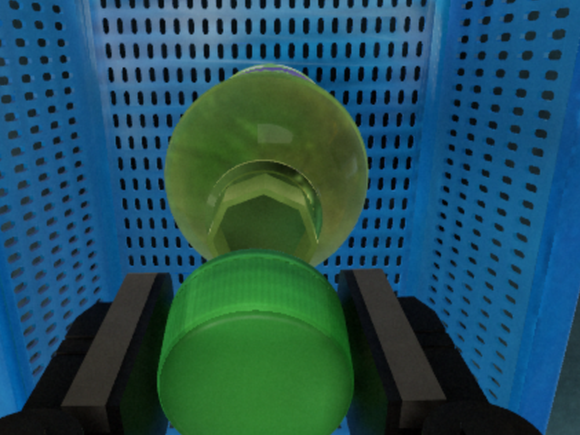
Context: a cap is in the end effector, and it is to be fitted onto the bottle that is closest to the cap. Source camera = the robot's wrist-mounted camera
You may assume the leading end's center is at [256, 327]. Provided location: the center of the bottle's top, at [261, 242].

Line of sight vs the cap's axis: 32 degrees
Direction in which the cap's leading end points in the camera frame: [0.00, -0.46, 0.89]
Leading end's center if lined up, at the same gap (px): [258, 304]
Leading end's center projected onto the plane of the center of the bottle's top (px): [260, 261]

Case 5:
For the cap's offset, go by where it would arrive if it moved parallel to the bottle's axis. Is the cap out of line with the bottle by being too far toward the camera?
No

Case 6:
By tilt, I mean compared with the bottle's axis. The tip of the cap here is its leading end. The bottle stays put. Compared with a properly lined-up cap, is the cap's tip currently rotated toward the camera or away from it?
The tip is rotated 4° toward the camera.
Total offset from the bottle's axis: 5 mm
